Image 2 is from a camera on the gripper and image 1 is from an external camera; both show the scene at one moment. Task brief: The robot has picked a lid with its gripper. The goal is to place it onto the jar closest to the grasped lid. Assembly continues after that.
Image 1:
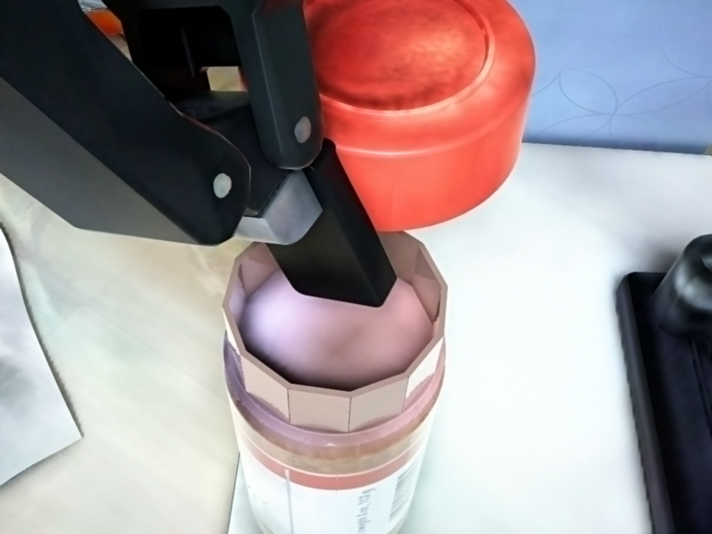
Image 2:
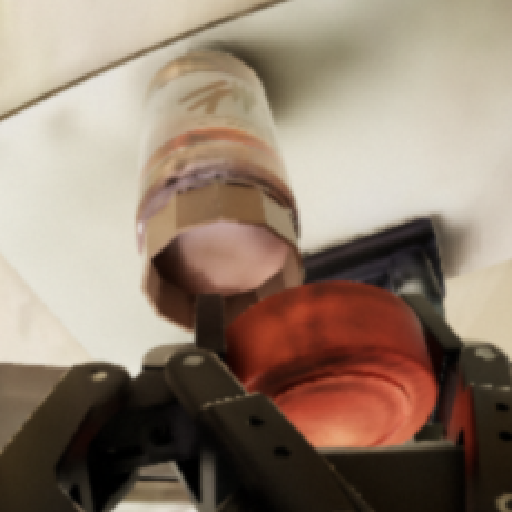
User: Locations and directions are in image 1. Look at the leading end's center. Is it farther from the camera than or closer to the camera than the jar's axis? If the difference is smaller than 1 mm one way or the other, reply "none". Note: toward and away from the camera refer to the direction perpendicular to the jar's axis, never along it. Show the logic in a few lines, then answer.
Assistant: Image 1: leading end at [382, 122], jar at [336, 295]
Image 2: leading end at [319, 357], jar at [223, 282]
Let g be the gap along the axis, d the offset away from image 1's camera, and s the offset to the right in image 1
s ≈ 7.4 mm
In image 1 it looks 34.9 mm out along the axis: 0.55 g + 0.83 d - 0.03 s = 34.9
In image 2 it looks 22.1 mm out along the axis: 0.7 g - 0.21 d + 0.68 s = 22.1
Solving: g = 30.9 mm, d = 21.8 mm
So: farther
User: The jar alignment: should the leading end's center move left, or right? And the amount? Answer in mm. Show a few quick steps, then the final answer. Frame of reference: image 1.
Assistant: Leading end at [382, 122], jar at [336, 295]
Gap along the axis ≈ 30.8 mm
Pushed straight on, it lands at [374, 219]
Its miss has a component of 32.9 px right
Scale that way ≈ 4.47 px/mm
Offset = 32.9 / 4.47 = 7.4 mm
So: left, 7.4 mm
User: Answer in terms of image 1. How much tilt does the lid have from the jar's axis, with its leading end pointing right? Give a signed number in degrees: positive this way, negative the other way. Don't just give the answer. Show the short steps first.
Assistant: Leading end at [382, 122]
20 mm back along its center line: [386, 42]
If it were straight, that would be at [390, 41]
The difference has a component of 3.6 px left
At about 5.57 px/mm, that's 3.6 / 5.57 = 0.6 mm
Its back end leans asin(0.6 / 20) = 2° that way, so its leading end points right
So: +2
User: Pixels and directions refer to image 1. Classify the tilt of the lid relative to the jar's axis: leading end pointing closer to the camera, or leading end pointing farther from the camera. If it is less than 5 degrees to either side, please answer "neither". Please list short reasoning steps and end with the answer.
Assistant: If it were straight, the lid would be seen about 46° from end-on
It's seen about 45° from end-on
Its back end leans 46 - 45 = 1° closer to the camera, so its leading end points farther from the camera
So: neither
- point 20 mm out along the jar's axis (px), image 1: [338, 239]
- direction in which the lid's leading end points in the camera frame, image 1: [0.00, 0.57, 0.82]
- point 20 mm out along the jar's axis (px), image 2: [229, 334]
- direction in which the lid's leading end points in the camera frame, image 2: [-0.05, -0.70, 0.71]
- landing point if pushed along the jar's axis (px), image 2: [300, 275]
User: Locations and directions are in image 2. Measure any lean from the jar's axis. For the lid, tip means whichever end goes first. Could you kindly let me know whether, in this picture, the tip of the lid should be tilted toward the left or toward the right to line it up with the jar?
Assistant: The tip should be tilted toward the left.
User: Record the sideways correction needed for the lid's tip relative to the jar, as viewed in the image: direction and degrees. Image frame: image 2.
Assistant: Left, 2°
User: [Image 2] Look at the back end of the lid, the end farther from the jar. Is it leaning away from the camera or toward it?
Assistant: Toward it
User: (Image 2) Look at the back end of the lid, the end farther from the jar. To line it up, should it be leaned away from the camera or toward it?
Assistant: Away
